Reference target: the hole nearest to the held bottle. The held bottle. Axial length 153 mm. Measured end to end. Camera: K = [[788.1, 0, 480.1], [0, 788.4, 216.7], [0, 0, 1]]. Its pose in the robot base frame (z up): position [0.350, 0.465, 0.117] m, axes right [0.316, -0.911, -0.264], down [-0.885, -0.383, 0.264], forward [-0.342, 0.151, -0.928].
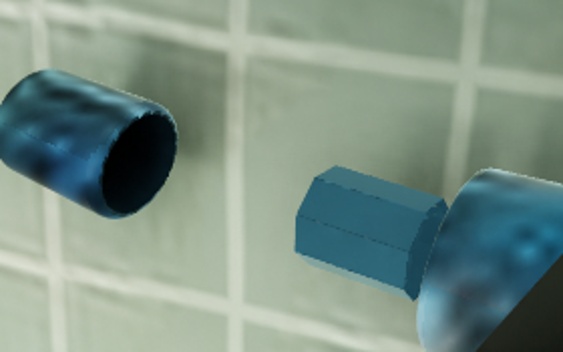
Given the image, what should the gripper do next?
Swing the held bottle's tail end 3.9° down in the image and 6.8° farther from the camera, pivoting on its leading end. Move the held bottle 3.6 mm down in the image and 3.0 mm farther from the camera. Then guide it straight in.
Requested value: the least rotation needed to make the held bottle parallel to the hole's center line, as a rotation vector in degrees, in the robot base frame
[4, 0, -6]
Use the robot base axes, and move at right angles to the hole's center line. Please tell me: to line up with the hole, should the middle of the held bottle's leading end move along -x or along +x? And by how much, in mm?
-x, 4.5 mm
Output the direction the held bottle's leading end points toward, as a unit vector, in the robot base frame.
[-0.13, 0.99, -0.09]
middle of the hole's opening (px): [140, 164]
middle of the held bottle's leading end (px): [322, 215]
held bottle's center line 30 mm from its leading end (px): [518, 281]
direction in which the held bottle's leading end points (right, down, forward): [-0.92, -0.29, 0.27]
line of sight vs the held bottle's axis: 63.2°
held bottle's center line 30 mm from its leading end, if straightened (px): [516, 297]
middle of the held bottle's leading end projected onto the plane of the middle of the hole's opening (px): [140, 137]
